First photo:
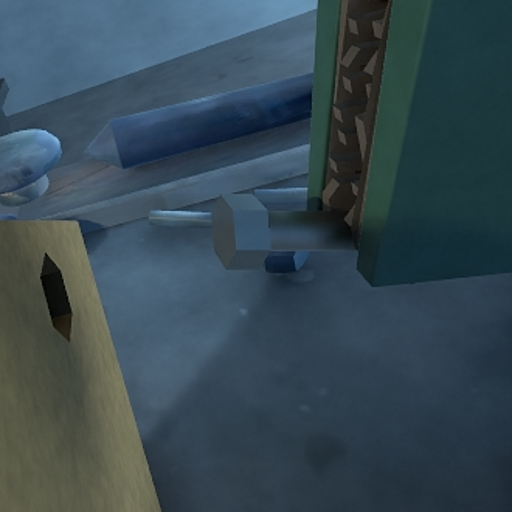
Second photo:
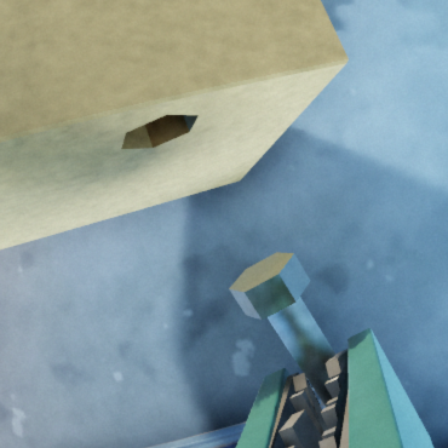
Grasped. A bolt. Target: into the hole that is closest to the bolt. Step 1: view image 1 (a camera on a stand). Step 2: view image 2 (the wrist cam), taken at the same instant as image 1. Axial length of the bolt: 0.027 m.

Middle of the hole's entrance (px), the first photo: (57, 296)
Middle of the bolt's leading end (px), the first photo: (222, 231)
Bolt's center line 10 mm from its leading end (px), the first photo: (288, 230)
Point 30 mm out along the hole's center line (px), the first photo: (262, 240)
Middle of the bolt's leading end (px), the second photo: (261, 271)
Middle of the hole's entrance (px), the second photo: (159, 132)
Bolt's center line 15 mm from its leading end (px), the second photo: (309, 348)
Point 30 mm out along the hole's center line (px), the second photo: (226, 315)
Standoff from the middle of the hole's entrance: 26 mm
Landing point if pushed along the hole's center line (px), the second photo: (202, 116)
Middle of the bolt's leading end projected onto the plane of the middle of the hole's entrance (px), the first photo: (63, 276)
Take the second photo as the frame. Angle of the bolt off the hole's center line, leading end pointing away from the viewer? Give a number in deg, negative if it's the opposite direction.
-20
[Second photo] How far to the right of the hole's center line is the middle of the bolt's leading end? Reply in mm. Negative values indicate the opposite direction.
7
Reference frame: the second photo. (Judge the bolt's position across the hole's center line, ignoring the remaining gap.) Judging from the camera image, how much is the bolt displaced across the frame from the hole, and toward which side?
7 mm toward the right
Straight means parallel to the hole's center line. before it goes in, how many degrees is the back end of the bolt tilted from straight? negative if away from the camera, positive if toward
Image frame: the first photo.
-18°
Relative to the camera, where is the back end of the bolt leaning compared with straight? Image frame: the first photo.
Away from the camera
